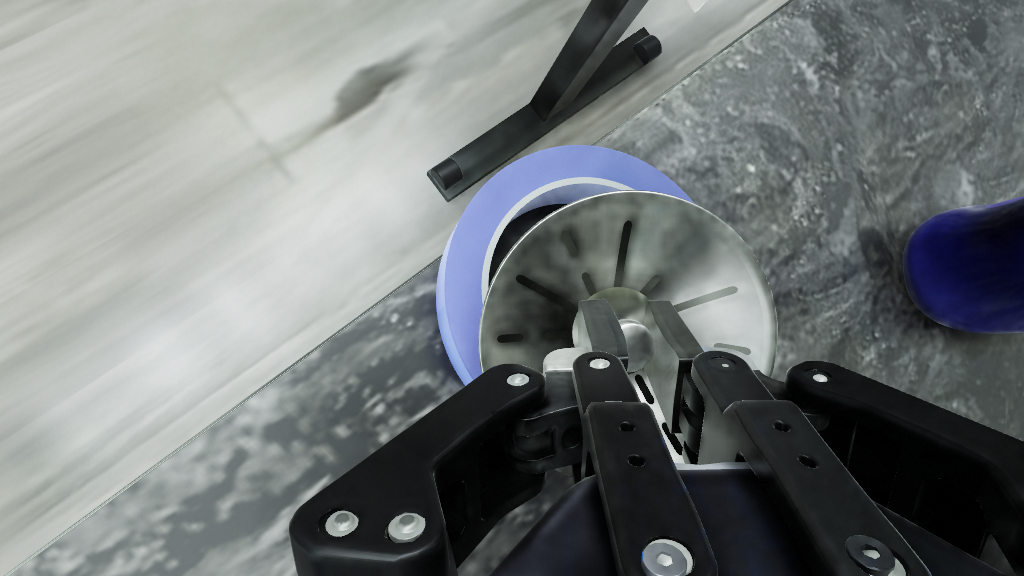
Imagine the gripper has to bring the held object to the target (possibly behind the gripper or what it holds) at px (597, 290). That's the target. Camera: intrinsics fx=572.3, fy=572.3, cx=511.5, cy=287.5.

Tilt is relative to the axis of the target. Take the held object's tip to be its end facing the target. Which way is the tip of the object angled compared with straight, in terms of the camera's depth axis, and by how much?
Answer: Away from the camera, 16°
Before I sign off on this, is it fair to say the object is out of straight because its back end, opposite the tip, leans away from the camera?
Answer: No
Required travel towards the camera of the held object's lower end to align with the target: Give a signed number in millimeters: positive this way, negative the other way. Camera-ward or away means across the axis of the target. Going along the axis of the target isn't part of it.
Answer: -4.9
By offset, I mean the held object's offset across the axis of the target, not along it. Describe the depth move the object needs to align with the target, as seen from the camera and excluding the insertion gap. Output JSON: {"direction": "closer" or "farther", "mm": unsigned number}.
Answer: {"direction": "farther", "mm": 4.9}
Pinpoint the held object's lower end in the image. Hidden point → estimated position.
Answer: (616, 330)
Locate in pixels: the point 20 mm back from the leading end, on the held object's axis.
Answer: (631, 344)
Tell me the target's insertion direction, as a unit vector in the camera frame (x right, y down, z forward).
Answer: [-0.25, 0.15, 0.96]
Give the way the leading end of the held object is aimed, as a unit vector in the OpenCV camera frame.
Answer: [-0.03, -0.12, 0.99]
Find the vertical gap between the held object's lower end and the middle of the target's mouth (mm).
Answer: 16.9 mm
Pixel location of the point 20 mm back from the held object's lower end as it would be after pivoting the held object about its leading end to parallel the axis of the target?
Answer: (647, 325)
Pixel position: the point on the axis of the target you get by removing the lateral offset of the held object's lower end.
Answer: (618, 283)
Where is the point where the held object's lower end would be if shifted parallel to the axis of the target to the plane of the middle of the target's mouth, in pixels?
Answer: (595, 334)
